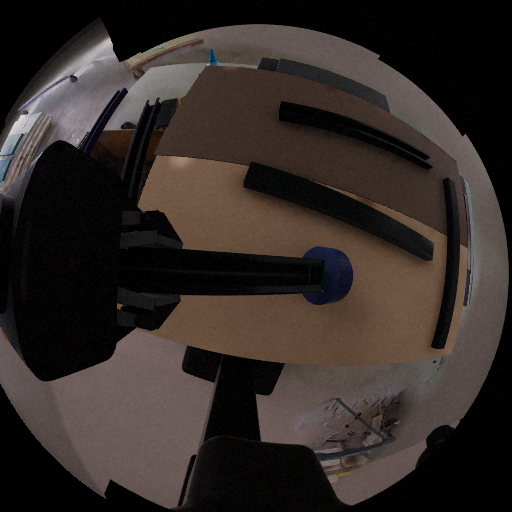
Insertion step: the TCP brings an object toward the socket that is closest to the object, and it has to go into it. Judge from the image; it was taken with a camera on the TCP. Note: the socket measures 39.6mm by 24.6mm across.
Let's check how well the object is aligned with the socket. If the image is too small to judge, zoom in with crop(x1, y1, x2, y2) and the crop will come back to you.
crop(190, 190, 350, 350)
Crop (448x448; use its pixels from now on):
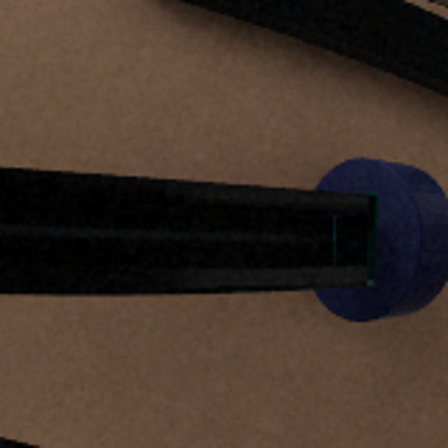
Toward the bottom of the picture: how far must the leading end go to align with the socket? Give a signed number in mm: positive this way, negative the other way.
0
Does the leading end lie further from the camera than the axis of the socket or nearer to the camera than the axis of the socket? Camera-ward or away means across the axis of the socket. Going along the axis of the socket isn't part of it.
nearer
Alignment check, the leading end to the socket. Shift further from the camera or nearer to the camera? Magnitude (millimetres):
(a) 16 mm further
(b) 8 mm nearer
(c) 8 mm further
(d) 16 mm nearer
c
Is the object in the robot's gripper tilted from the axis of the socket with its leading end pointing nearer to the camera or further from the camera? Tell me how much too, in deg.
nearer, 5 deg
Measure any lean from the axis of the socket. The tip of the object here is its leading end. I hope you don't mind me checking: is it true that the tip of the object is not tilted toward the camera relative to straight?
No
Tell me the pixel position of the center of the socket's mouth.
(355, 239)
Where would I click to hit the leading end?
(349, 240)
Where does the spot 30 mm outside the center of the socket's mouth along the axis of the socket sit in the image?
(306, 239)
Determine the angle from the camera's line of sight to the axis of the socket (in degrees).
42 deg
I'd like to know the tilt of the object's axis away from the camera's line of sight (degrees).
48 deg
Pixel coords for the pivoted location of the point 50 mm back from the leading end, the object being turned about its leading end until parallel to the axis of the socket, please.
(257, 240)
